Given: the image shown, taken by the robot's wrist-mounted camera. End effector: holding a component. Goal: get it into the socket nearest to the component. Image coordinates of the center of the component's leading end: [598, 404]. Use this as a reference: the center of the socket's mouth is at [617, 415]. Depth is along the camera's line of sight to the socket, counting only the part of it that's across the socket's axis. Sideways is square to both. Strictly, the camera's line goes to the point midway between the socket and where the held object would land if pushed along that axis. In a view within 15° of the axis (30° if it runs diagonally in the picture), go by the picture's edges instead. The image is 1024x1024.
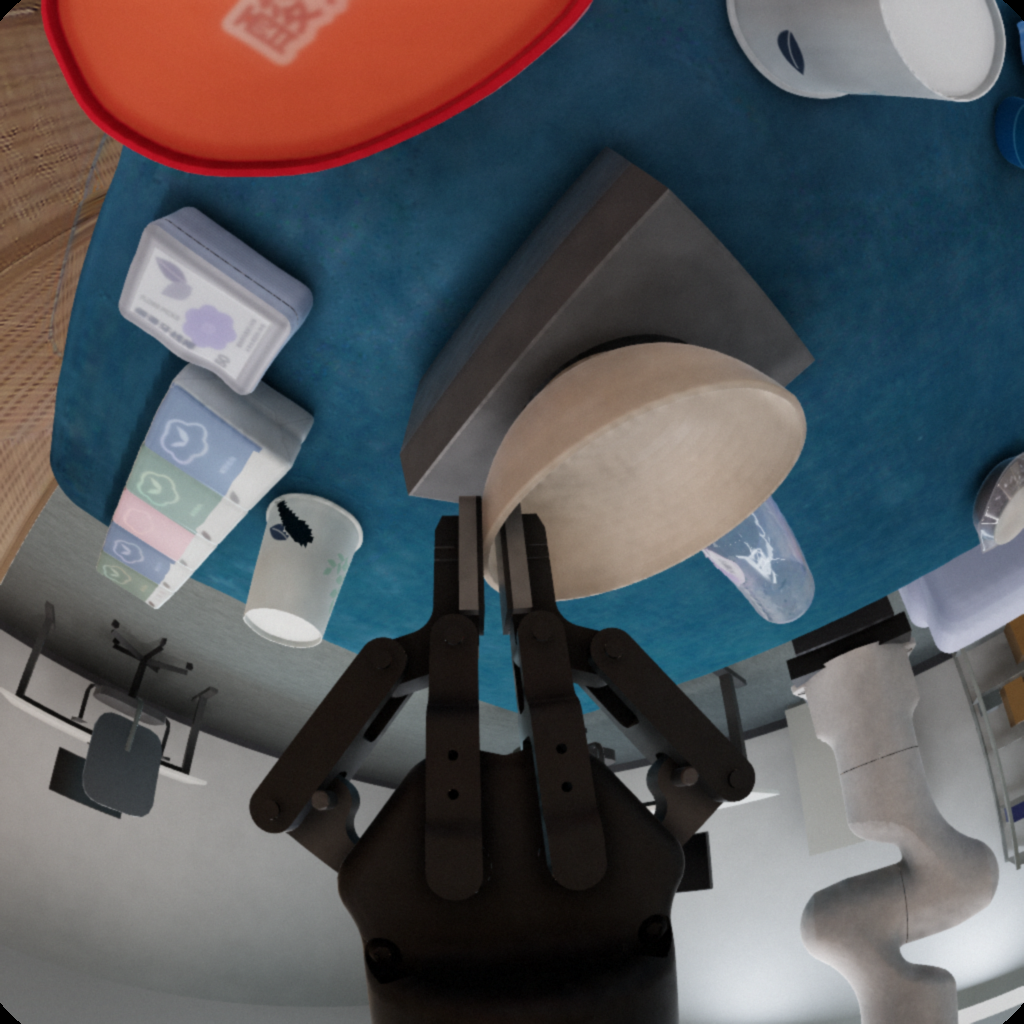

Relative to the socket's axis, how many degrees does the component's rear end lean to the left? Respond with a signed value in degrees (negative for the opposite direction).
-1

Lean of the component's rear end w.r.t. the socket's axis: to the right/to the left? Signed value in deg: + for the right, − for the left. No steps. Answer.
1

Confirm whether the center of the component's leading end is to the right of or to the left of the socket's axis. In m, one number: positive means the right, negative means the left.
-0.004

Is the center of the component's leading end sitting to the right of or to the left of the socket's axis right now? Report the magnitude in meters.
Left, 0.004 m

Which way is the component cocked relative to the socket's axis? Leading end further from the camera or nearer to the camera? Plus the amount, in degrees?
0°

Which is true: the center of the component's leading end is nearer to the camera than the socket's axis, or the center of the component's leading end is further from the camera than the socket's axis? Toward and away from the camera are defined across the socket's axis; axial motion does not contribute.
Nearer

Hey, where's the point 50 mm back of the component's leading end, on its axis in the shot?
[657, 509]

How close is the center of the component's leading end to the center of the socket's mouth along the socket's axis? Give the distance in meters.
0.001 m

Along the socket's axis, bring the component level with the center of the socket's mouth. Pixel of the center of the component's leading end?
[597, 402]
